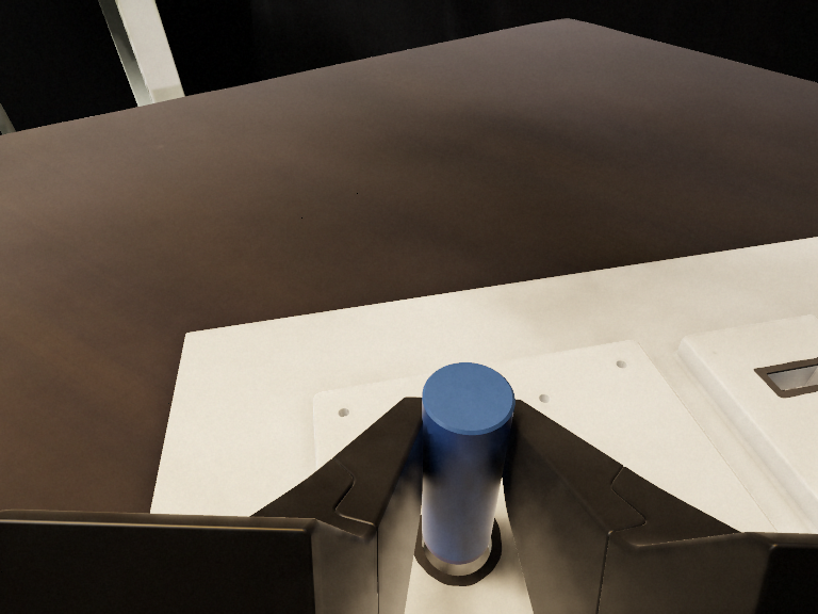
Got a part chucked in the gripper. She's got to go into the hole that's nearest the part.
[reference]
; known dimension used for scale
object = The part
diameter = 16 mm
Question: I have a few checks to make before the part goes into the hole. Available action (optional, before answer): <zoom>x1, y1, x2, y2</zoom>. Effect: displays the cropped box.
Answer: <zoom>340, 324, 630, 614</zoom>
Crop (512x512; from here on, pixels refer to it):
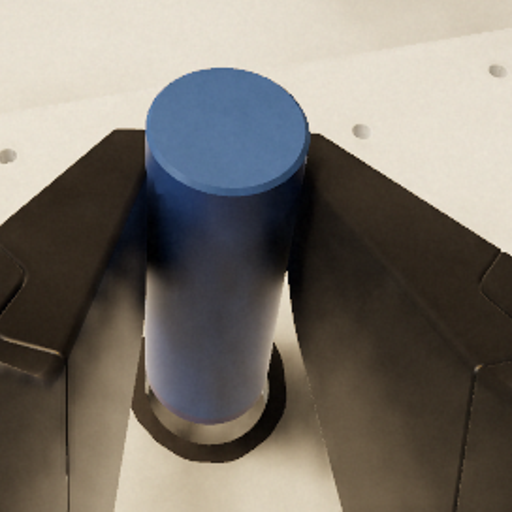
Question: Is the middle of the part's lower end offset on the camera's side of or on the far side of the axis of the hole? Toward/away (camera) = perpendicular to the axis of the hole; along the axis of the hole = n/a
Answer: camera's side
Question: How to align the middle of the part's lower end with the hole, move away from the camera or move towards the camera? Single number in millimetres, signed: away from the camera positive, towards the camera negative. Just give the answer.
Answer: +1.6
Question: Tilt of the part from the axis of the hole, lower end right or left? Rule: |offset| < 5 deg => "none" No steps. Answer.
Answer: none
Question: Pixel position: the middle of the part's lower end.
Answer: [205, 364]
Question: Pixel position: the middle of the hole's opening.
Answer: [206, 380]
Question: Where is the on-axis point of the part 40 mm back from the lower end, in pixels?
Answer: [222, 180]
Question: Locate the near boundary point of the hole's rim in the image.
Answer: [204, 444]
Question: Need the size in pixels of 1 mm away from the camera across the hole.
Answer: 7.1
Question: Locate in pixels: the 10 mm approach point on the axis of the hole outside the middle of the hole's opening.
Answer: [207, 345]
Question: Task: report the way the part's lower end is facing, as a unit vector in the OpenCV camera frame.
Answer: [0.02, 0.76, 0.66]
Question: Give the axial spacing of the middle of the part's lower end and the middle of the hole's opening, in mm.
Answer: 7.9 mm
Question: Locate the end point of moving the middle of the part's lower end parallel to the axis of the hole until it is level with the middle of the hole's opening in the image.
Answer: [204, 391]
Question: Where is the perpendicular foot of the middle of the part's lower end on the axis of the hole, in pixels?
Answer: [207, 352]
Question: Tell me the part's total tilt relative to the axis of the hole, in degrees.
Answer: 2 deg
